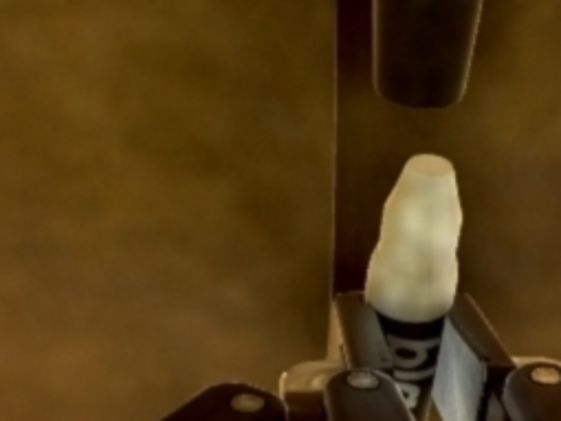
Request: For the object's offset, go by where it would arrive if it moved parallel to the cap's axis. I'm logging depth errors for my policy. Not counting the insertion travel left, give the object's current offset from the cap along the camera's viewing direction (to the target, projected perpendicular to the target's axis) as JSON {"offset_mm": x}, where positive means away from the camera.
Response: {"offset_mm": 2}
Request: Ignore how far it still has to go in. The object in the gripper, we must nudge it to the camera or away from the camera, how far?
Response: To the camera, 2 mm.
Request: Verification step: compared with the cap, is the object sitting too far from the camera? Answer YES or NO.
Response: YES
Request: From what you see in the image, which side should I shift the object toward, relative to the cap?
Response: The left
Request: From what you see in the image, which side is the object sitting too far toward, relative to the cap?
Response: The right
